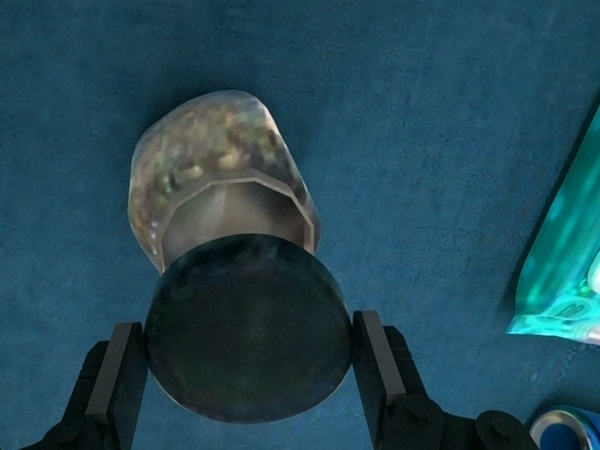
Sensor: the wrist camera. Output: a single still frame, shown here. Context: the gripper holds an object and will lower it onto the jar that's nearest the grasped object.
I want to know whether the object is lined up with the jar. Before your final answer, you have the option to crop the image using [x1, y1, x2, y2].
[60, 110, 400, 450]
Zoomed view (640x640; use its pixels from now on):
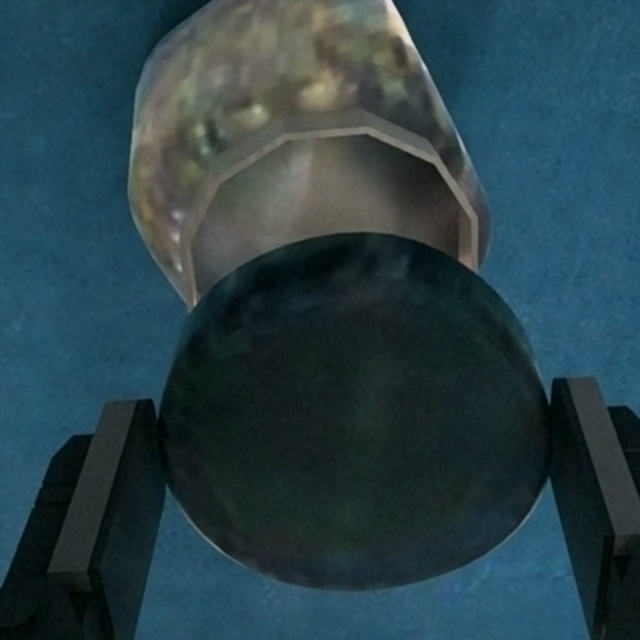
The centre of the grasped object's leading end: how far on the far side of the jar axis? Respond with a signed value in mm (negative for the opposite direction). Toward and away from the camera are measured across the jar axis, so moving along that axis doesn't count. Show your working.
Leading end at (360, 398), jar at (335, 269)
Gap along the axis ≈ 32.4 mm
Pushed straight on, it lands at (338, 306)
Its miss has a component of 37.1 px to the far side
Scale that way ≈ 4.24 px/mm
Offset = 37.1 / 4.24 = 8.8 mm
So: +8.8
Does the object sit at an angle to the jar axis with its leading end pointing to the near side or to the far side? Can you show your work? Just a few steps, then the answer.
Leading end at (360, 398)
10 mm back along its center line: (361, 437)
If it were straight, that would be at (369, 433)
The difference has a component of 1.8 px to the far side
At about 4.75 px/mm, that's 1.8 / 4.75 = 0.4 mm
Its back end leans asin(0.4 / 10) = 2° that way, so its leading end points to the near side
So: near side
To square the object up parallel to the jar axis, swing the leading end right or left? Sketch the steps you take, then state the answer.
Leading end at (360, 398)
10 mm back along its center line: (361, 437)
If it were straight, that would be at (369, 433)
The difference has a component of 8.4 px left
At about 6.03 px/mm, that's 8.4 / 6.03 = 1.4 mm
Its back end leans asin(1.4 / 10) = 8° that way, so its leading end points right
So: left
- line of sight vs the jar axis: 29 degrees
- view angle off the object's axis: 39 degrees
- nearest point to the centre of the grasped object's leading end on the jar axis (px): (358, 356)
